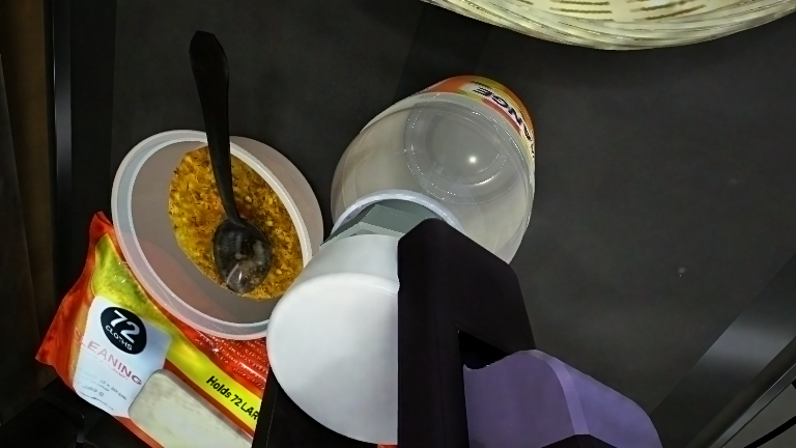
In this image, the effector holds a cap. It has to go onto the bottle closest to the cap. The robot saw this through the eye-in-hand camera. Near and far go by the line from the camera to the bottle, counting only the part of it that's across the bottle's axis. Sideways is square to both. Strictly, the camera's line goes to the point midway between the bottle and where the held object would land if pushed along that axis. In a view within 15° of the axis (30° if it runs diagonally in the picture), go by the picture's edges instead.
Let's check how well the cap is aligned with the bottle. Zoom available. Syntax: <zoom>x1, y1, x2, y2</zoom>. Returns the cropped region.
<zoom>260, 138, 570, 448</zoom>
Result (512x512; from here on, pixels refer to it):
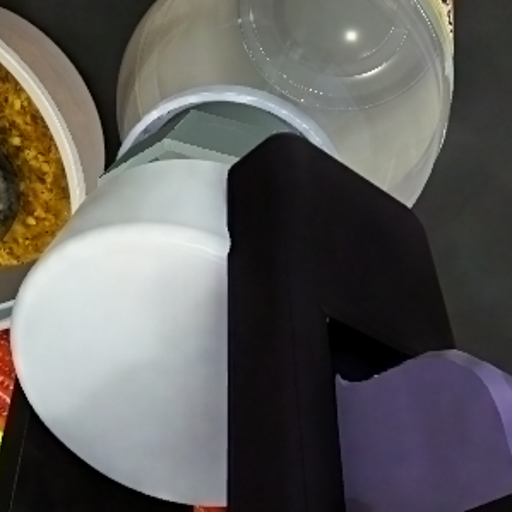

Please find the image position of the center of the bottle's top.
[192, 247]

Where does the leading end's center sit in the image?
[205, 295]

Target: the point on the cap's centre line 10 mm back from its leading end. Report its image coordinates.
[179, 355]

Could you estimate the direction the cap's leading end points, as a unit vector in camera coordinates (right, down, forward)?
[0.23, -0.41, 0.88]

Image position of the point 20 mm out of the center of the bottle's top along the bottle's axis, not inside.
[129, 348]

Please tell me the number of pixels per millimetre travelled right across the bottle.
8.1

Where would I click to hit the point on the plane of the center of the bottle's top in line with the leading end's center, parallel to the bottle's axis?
[228, 253]

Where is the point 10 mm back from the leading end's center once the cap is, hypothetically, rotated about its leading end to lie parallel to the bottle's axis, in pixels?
[174, 352]

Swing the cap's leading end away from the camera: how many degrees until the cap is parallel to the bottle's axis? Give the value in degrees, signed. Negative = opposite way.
0.4

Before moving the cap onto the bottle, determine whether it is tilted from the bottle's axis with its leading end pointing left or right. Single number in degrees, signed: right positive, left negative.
-3.0

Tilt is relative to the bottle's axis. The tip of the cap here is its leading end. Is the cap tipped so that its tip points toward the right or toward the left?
Its tip points toward the left.

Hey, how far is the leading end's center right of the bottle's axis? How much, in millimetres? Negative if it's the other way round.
4.1

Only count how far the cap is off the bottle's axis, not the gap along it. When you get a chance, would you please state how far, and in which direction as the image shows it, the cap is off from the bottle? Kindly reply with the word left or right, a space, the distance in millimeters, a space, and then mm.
right 4.1 mm
